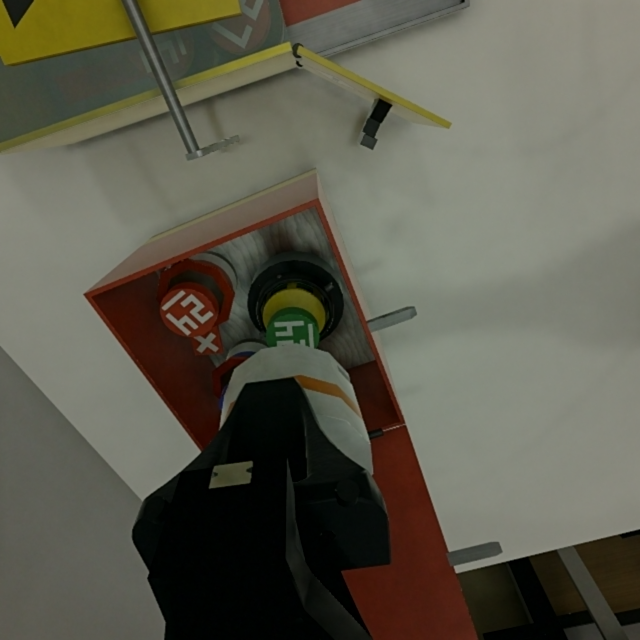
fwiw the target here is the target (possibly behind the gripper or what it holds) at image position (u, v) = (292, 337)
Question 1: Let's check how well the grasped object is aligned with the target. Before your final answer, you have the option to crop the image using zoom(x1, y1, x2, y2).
zoom(200, 310, 410, 520)
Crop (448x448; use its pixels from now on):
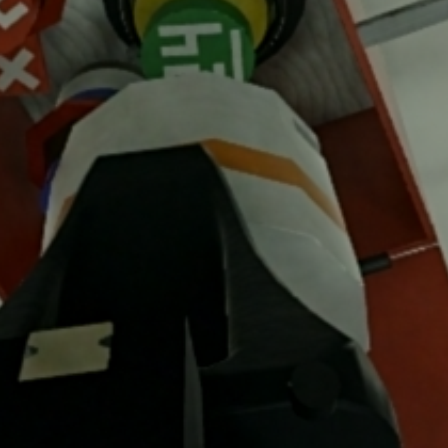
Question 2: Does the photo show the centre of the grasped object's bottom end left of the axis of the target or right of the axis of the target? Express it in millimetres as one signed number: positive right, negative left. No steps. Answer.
0.6
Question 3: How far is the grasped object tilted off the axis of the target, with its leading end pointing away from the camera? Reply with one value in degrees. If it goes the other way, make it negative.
1
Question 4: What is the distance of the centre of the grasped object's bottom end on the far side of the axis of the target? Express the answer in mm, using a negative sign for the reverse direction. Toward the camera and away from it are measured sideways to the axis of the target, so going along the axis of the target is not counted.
4.1
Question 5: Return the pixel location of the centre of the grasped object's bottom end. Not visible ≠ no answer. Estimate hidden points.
(190, 186)
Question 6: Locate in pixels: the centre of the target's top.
(197, 59)
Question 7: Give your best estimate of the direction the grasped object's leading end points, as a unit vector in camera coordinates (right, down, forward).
[-0.12, -0.46, 0.88]
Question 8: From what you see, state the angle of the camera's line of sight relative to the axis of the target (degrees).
31°
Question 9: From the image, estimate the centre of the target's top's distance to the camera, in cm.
24.6 cm
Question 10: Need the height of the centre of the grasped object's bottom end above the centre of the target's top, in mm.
51.8 mm
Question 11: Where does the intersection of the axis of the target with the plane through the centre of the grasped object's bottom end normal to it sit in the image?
(189, 172)
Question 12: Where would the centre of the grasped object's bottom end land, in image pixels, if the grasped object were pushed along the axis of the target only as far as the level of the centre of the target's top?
(198, 71)
